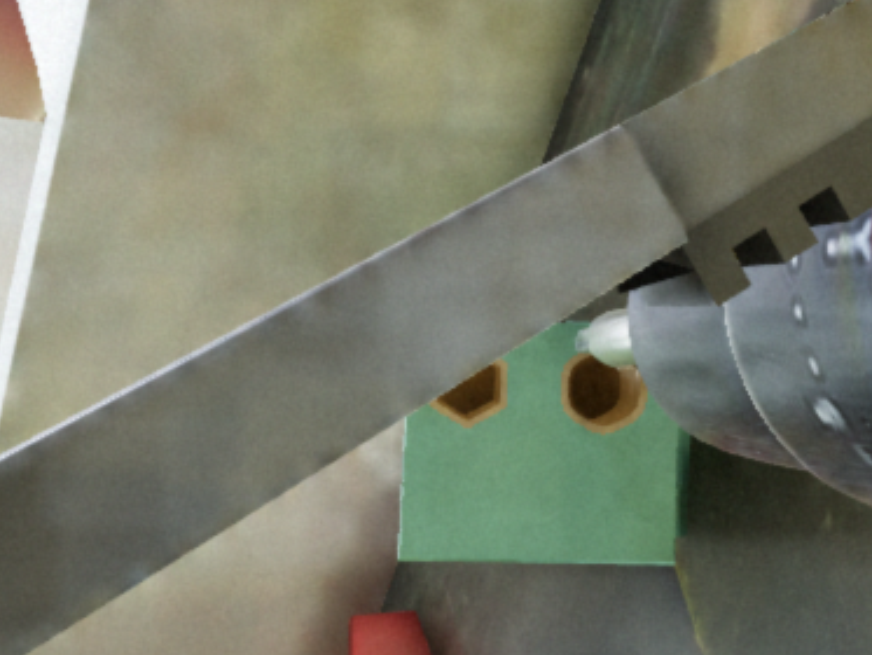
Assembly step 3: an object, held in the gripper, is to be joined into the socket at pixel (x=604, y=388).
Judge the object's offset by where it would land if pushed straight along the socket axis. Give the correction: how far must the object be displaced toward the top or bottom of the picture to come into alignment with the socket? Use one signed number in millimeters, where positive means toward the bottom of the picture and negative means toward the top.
+8.4 mm
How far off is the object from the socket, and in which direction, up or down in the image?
8.4 mm up
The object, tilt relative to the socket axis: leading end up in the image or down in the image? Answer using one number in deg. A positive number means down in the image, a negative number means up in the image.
2
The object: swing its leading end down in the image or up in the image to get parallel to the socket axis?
up
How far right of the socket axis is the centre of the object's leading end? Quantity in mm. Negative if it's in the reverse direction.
-5.3
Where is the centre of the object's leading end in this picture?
[577, 343]
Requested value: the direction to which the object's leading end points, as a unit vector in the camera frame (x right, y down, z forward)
[-0.35, 0.14, 0.93]
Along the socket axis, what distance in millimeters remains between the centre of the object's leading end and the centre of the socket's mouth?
Can't tell exactly when looking along the axis: probably 0 to 17 mm. A look from the side would settle it.
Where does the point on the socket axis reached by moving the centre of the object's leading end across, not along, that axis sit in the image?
[605, 388]
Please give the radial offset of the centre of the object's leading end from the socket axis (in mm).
9.9
